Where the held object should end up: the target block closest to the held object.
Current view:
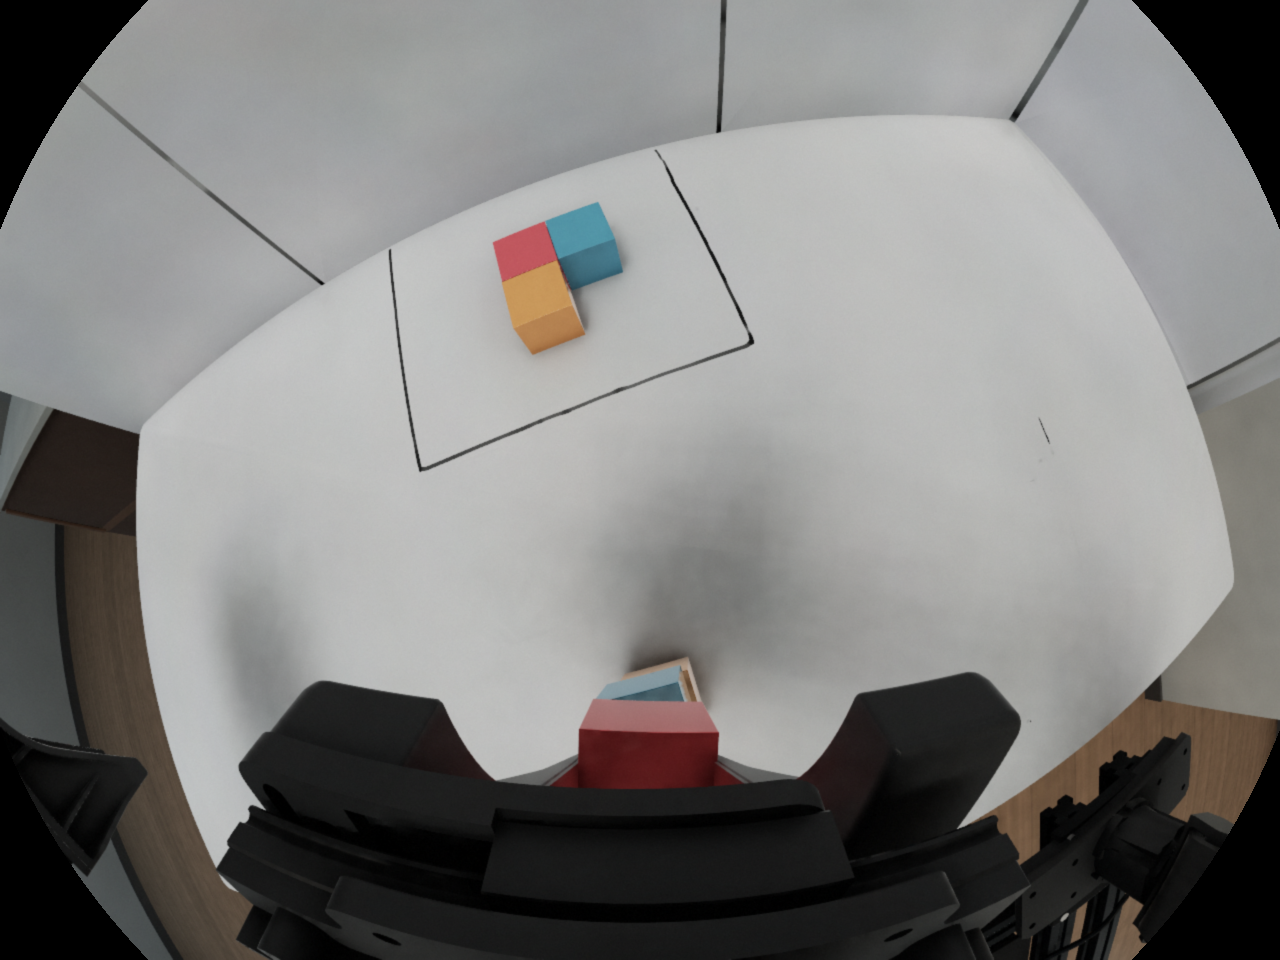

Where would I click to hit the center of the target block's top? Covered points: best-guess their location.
(646, 734)

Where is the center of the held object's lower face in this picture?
(645, 750)

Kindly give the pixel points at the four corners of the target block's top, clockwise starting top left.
(590, 703), (678, 681), (703, 762), (616, 782)

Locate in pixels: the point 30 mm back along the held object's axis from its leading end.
(646, 781)

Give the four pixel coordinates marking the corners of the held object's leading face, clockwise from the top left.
(592, 698), (702, 701), (697, 797), (591, 794)

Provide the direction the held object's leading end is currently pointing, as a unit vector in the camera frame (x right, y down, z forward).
[0.01, 0.23, 0.97]

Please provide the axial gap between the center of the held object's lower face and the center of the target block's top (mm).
34 mm

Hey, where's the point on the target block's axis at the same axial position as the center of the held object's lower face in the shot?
(638, 763)

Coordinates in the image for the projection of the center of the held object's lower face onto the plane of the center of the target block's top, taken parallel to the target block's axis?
(653, 723)

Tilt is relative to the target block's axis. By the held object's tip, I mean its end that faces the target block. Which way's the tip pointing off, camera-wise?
Away from the camera.

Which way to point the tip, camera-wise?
Toward the camera.

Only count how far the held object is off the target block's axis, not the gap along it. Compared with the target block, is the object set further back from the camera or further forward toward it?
Further forward

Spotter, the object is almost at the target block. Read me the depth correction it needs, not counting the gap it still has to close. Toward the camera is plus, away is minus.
-6 mm

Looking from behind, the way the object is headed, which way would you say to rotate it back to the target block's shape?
Counterclockwise.

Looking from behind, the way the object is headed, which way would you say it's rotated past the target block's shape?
Clockwise.

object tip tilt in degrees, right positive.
-5.1
